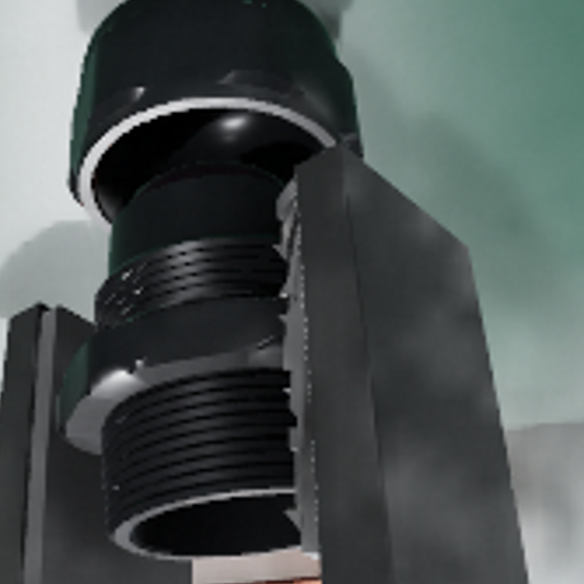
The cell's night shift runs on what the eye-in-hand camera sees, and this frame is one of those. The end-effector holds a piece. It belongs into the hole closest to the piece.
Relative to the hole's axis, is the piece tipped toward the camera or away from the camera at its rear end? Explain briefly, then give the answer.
If it were straight, the piece would be seen about 53° from end-on
It's seen about 58° from end-on
Its rear end leans 58 - 53 = 5° away from the camera, so its leading end points toward the camera
Answer: Away
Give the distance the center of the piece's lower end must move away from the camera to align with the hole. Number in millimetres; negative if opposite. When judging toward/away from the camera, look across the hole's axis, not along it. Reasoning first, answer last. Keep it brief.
Leading end at [208, 202], hole at [214, 188]
Gap along the axis ≈ 2.5 mm
Pushed straight in, it lands at [208, 187]
Its miss has a component of 0.7 px toward the camera
Scale that way ≈ 4.4 px/mm
Offset = 0.7 / 4.4 = 0.2 mm
Answer: 0.2
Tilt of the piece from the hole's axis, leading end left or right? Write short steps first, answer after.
Leading end at [208, 202]
30 mm back along its center line: [230, 407]
If it were straight, that would be at [215, 400]
The difference has a component of 15.1 px right
At about 8.16 px/mm, that's 15.1 / 8.16 = 1.9 mm
Its rear end leans asin(1.9 / 30) = 4° that way, so its leading end points left
Answer: Left
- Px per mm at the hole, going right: 7.3
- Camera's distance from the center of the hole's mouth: 15.4 cm
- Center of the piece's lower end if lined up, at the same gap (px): [215, 202]
